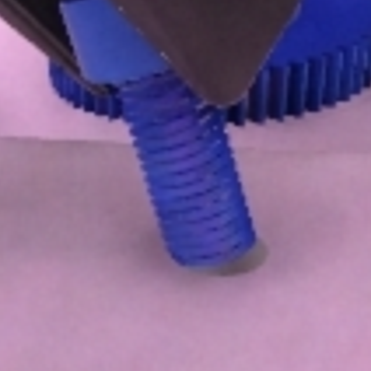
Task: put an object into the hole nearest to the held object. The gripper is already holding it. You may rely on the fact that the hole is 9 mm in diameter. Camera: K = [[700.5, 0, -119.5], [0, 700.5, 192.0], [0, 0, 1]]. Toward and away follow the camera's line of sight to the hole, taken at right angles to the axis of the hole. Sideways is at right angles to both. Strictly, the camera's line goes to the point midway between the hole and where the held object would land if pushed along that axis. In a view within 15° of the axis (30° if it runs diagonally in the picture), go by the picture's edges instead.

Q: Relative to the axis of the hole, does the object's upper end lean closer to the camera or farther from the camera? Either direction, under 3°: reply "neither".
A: farther
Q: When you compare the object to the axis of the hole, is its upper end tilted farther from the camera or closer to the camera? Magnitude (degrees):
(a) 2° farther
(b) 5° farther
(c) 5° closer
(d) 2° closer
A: b
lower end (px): [211, 245]
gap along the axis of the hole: 3 mm
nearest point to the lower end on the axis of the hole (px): [218, 224]
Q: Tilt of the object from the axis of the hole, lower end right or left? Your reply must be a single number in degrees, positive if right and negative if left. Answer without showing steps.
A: 15
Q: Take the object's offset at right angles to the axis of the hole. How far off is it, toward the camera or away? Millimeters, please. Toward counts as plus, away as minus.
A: +4 mm
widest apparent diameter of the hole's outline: 96 px
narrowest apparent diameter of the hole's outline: 50 px
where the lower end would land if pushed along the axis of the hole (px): [210, 268]
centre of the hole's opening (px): [217, 247]
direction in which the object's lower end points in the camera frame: [0.40, 0.88, 0.28]
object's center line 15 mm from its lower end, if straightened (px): [215, 106]
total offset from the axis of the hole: 4 mm
